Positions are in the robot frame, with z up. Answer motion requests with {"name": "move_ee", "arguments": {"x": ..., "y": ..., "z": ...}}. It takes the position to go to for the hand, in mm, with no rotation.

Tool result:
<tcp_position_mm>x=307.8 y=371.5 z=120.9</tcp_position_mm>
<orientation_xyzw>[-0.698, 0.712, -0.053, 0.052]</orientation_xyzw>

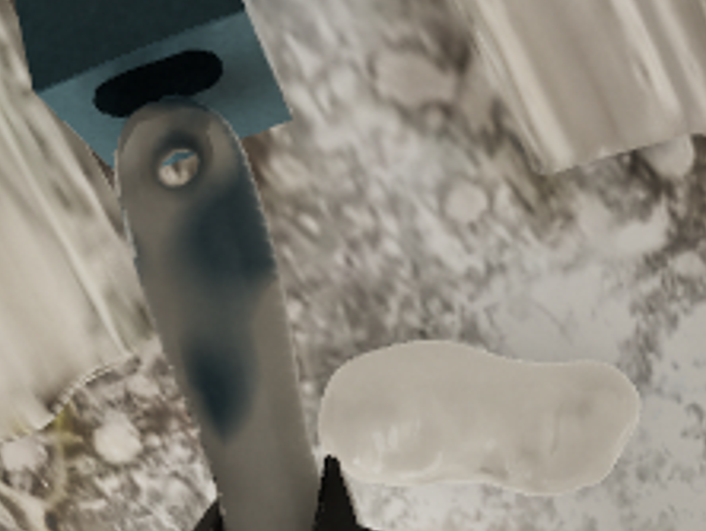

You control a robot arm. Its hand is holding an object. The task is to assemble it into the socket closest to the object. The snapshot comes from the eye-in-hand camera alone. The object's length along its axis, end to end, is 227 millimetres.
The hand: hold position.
{"name": "move_ee", "arguments": {"x": 307.8, "y": 371.5, "z": 120.9}}
